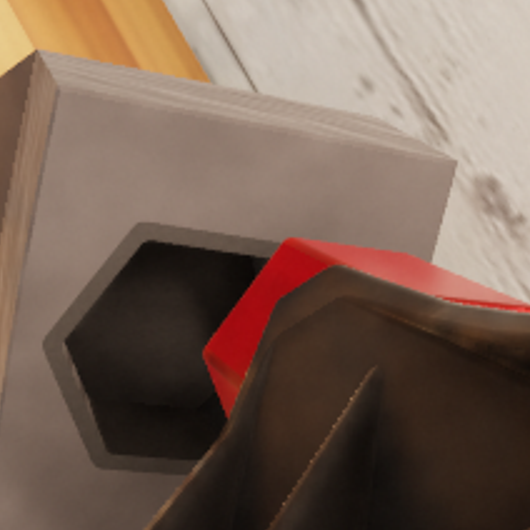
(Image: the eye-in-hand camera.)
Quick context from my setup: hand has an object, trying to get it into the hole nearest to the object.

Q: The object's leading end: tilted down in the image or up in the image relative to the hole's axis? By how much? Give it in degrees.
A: 6 degrees down
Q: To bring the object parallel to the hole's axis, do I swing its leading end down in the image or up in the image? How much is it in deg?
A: 6 degrees up
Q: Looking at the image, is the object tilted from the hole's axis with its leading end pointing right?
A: No
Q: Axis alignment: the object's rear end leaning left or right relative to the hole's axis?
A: Right
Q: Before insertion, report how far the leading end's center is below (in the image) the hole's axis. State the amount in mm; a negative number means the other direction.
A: -7
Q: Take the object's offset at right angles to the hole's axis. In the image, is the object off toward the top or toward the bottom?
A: Top
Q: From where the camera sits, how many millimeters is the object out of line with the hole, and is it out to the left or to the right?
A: 17 mm, to the right
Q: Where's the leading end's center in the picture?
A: (326, 358)
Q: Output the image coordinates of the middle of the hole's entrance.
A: (188, 357)
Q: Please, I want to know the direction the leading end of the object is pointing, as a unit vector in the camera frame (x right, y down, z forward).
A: [-0.47, -0.11, 0.87]
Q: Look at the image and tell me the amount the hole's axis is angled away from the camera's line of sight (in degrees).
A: 26
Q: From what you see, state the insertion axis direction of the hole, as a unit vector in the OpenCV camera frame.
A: [-0.40, -0.22, 0.89]
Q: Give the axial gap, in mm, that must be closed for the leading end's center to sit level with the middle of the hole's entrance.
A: 25 mm
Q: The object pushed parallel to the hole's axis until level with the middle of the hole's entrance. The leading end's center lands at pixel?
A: (281, 304)
